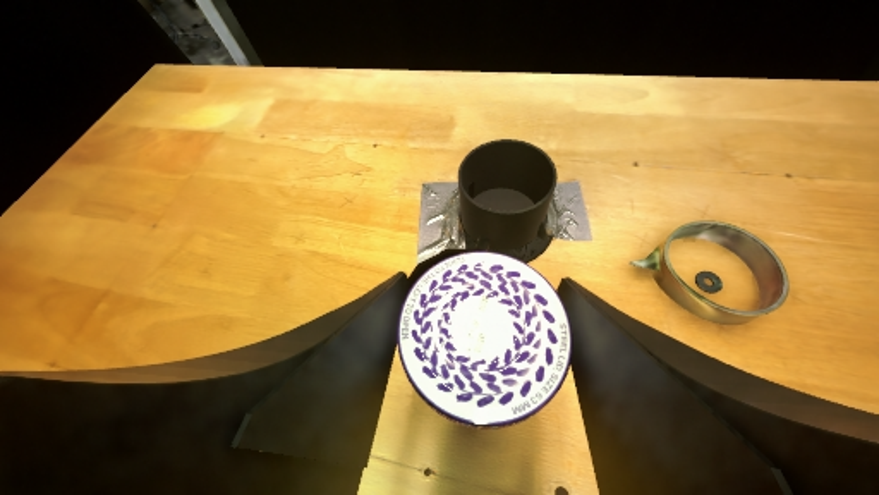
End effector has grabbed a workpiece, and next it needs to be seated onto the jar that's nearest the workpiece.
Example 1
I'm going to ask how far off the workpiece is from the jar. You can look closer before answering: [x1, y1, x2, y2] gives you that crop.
[270, 105, 660, 495]
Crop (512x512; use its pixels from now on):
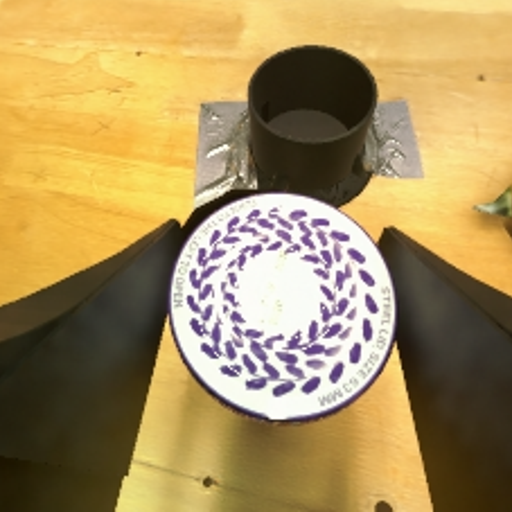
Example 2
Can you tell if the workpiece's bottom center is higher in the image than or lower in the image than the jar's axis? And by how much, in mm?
lower, 12 mm
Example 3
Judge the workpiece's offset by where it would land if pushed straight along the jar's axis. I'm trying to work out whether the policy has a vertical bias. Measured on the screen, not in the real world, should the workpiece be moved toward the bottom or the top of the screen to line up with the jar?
Top
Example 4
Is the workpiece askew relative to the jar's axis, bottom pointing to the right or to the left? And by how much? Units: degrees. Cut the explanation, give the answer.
0°
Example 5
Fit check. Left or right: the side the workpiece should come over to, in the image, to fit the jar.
Left
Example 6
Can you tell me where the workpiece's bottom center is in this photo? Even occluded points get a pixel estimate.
(278, 298)
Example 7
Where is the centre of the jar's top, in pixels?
(253, 266)
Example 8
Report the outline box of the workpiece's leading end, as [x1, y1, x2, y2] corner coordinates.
[170, 201, 392, 425]
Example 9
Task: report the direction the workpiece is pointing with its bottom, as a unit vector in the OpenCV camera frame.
[0.10, 0.50, 0.86]
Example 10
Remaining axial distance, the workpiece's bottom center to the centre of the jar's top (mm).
Hard to tell from this far: roughly 0 to 9 mm. A closer look would settle it.
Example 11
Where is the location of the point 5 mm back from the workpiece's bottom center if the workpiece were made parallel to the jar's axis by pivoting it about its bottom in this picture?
(278, 294)
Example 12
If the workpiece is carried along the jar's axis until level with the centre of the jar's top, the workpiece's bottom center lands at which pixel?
(277, 302)
